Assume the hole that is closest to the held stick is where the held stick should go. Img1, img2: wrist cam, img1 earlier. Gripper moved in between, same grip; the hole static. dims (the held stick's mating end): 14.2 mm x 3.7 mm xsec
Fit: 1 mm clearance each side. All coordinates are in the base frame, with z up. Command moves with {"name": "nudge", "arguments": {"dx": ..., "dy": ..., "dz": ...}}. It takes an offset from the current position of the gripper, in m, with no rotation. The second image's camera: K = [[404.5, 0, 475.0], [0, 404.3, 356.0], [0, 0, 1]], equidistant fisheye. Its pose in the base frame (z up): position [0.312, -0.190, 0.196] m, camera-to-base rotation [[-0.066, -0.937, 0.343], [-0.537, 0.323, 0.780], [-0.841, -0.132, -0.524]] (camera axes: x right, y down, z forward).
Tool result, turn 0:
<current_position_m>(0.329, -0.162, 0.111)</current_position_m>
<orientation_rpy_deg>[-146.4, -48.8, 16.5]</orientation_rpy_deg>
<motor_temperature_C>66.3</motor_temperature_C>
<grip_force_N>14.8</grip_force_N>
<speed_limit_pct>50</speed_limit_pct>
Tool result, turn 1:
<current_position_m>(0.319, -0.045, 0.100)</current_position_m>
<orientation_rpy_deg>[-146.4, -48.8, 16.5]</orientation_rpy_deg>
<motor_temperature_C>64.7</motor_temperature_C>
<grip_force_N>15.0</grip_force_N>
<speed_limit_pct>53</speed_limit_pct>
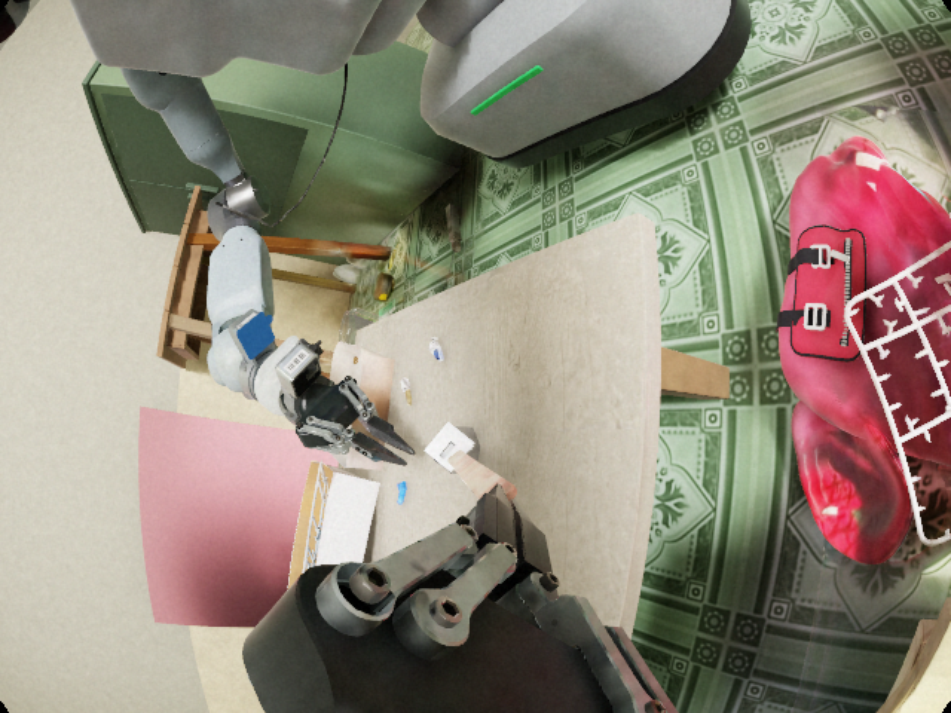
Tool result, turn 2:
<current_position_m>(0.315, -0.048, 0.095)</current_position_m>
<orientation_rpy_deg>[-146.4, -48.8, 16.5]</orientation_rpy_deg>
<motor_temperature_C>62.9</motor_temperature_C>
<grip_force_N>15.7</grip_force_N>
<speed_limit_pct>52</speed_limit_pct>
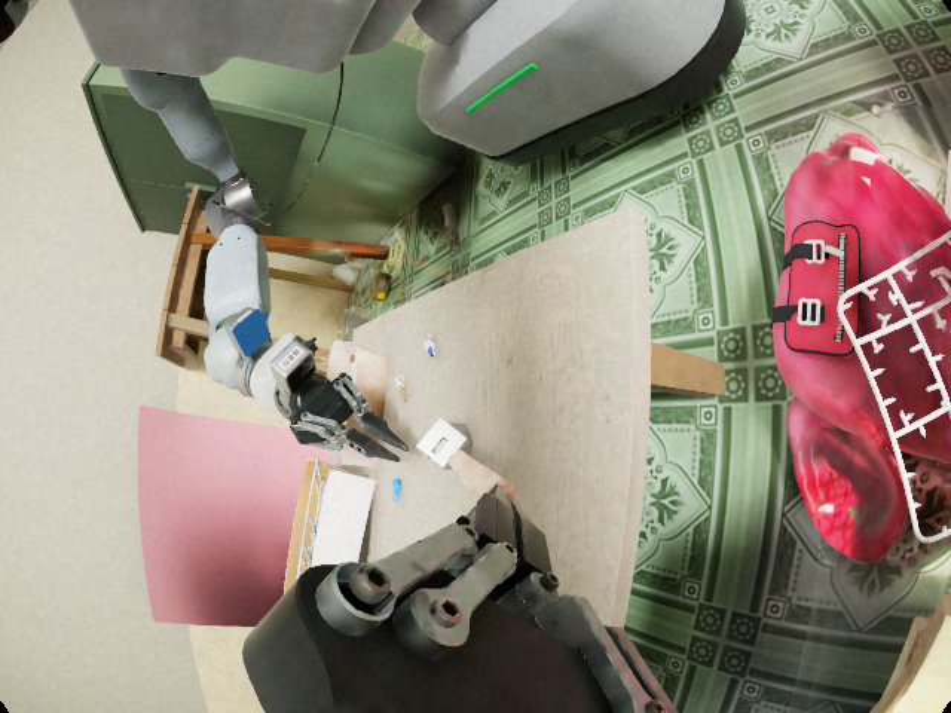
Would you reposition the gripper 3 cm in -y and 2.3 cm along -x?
{"name": "nudge", "arguments": {"dx": -0.023, "dy": -0.030, "dz": 0.000}}
